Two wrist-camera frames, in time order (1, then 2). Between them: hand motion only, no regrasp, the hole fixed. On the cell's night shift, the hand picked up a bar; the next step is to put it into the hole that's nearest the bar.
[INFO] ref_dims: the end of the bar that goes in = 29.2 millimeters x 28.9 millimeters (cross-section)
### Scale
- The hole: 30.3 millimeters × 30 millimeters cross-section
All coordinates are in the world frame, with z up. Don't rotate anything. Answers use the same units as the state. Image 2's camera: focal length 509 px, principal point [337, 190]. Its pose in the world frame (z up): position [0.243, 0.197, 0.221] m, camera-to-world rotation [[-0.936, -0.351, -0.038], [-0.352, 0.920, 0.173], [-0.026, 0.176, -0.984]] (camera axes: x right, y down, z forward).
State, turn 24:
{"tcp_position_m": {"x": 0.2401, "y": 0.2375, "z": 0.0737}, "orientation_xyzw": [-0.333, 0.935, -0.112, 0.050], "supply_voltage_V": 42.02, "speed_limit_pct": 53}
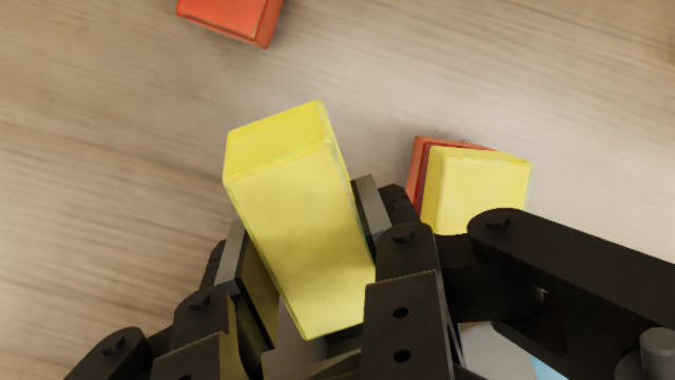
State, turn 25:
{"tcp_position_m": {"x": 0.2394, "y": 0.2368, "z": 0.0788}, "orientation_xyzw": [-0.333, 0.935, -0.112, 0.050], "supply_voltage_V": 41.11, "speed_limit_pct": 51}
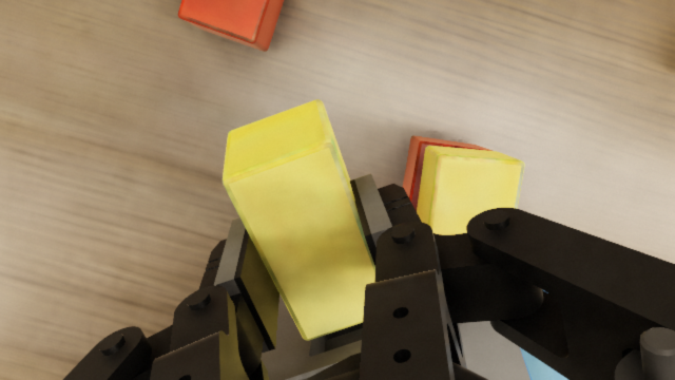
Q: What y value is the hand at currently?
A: 0.2368 m
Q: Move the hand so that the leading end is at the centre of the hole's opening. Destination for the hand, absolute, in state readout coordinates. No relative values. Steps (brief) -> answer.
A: Now at {"x": 0.2394, "y": 0.2368, "z": 0.0788}
Move by {"x": -0.0072, "y": 0.0087, "z": -0.0044}
x: 0.2394 - 0.0072 = 0.2322
y: 0.2368 + 0.0087 = 0.2455
z: 0.0788 - 0.0044 = 0.0744
So: {"x": 0.2322, "y": 0.2455, "z": 0.0744}
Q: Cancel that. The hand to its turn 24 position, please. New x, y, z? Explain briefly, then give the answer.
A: Now at {"x": 0.2394, "y": 0.2368, "z": 0.0788}
Move by {"x": 0.0007, "y": 0.0007, "z": -0.0051}
x: 0.2394 + 0.0007 = 0.2401
y: 0.2368 + 0.0007 = 0.2375
z: 0.0788 - 0.0051 = 0.0737
So: {"x": 0.2401, "y": 0.2375, "z": 0.0737}
